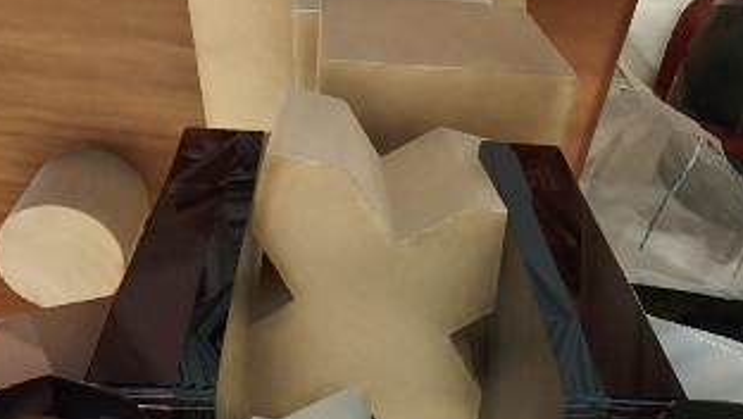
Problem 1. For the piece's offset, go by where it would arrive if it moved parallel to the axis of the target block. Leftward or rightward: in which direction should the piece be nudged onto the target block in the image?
Rightward
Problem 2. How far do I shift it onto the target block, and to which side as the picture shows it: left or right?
8.9 mm to the right
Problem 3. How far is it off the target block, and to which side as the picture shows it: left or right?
8.9 mm to the left
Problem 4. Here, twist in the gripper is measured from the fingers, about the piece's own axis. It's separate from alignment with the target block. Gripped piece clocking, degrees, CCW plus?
-11.9°
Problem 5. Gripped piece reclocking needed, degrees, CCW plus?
+11.9°
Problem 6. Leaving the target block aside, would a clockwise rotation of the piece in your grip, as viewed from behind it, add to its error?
Yes
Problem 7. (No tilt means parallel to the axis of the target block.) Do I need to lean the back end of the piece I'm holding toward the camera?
No.
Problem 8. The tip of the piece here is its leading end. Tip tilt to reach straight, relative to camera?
9.1° toward the camera.
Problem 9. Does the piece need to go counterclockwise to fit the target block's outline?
Yes
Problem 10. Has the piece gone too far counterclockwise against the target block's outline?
No
